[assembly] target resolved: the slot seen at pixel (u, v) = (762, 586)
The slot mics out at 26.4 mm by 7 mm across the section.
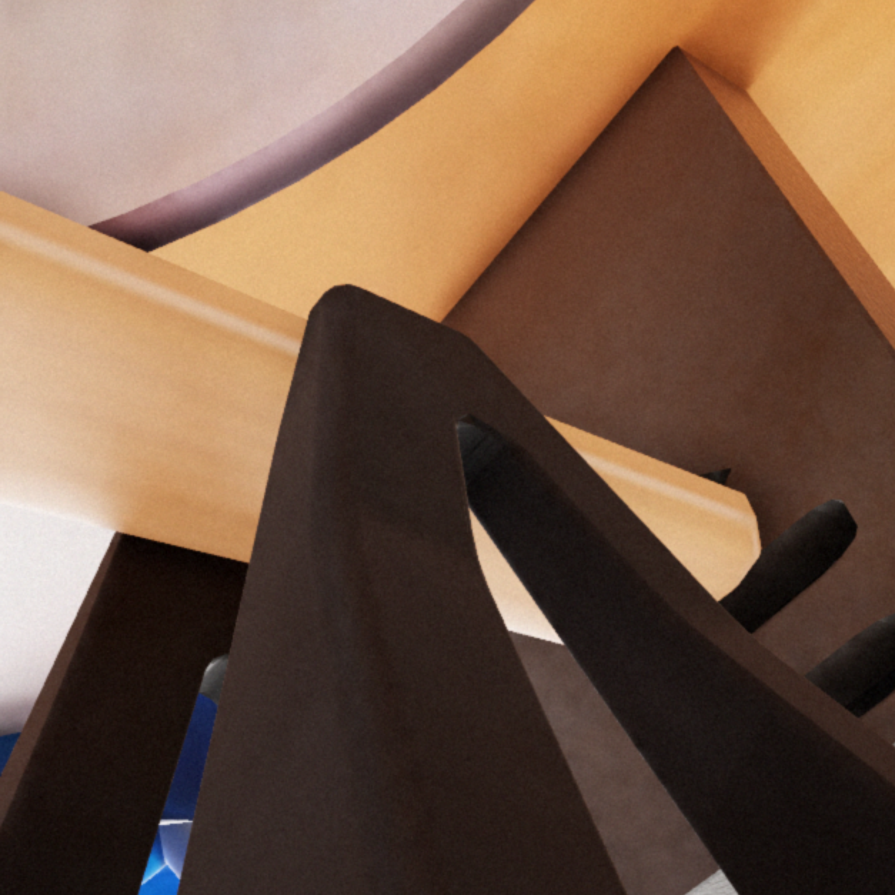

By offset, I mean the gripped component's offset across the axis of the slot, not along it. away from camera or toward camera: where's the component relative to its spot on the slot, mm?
away from camera, 5 mm

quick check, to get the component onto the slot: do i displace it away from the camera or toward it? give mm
toward the camera, 5 mm

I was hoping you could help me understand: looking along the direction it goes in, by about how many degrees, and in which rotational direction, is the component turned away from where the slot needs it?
2.0° clockwise

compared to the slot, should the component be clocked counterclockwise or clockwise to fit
counterclockwise

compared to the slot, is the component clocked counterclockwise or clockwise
clockwise

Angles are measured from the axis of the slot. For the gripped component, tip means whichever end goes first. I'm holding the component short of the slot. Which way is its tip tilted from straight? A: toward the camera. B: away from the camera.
B

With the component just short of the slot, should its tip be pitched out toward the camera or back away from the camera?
Out toward the camera

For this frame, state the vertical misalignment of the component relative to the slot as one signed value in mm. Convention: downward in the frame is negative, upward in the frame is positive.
-2 mm

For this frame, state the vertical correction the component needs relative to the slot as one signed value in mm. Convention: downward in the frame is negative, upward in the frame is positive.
+2 mm
